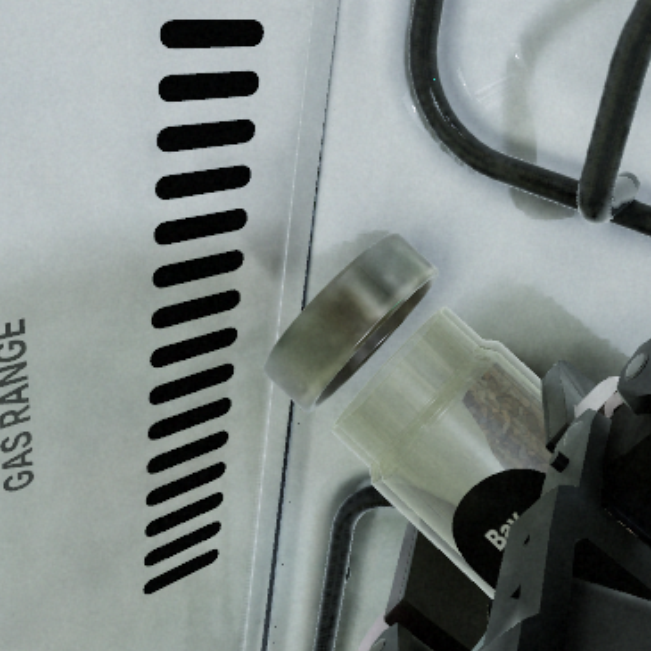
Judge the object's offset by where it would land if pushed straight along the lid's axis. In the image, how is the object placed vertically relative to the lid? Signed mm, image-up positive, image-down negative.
-2.2 mm
